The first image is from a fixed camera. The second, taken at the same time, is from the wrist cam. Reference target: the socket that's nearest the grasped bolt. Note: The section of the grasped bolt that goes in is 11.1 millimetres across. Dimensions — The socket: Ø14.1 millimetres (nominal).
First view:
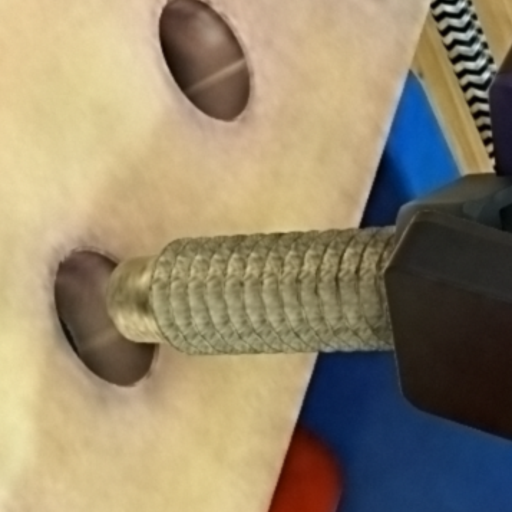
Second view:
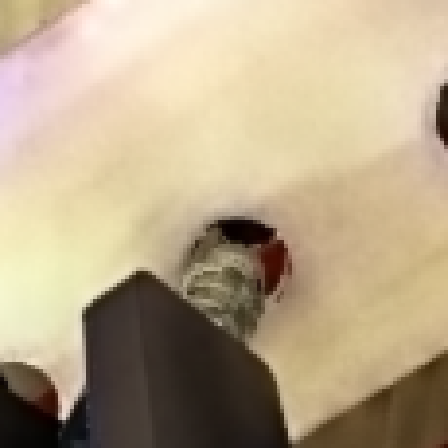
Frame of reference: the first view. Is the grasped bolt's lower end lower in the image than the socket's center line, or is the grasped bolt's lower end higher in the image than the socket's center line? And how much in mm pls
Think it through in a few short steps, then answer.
Leading end at (133, 299), socket at (107, 316)
Gap along the axis ≈ 4.2 mm
Pushed straight in, it lands at (102, 314)
Its miss has a component of 3.7 px toward the top of the picture
Scale that way ≈ 10.18 px/mm
Offset = 3.7 / 10.18 = 0.4 mm
So: 0.4 mm higher

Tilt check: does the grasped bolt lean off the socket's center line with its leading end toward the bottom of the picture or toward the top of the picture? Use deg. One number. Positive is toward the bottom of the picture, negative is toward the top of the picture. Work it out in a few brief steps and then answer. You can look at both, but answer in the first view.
Leading end at (133, 299)
30 mm back along its center line: (359, 288)
If it were straight, that would be at (363, 184)
The difference has a component of 91.0 px toward the bottom of the picture
At about 10.84 px/mm, that's 91.0 / 10.84 = 8.4 mm
Its back end leans asin(8.4 / 30) = 16° that way, so its leading end points toward the top of the picture
So: -16

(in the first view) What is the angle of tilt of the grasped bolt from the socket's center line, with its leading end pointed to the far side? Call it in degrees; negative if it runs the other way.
11
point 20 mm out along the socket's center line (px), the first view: (256, 242)
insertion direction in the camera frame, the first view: [-0.72, 0.32, 0.62]
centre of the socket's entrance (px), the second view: (239, 267)
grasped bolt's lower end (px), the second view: (235, 268)
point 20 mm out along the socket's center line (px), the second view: (239, 283)
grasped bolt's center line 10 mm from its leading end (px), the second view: (222, 297)
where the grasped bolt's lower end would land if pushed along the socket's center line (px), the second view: (235, 265)

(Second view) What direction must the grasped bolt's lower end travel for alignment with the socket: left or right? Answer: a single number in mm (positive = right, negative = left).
0.6

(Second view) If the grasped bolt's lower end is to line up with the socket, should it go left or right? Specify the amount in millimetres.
0.6 mm right
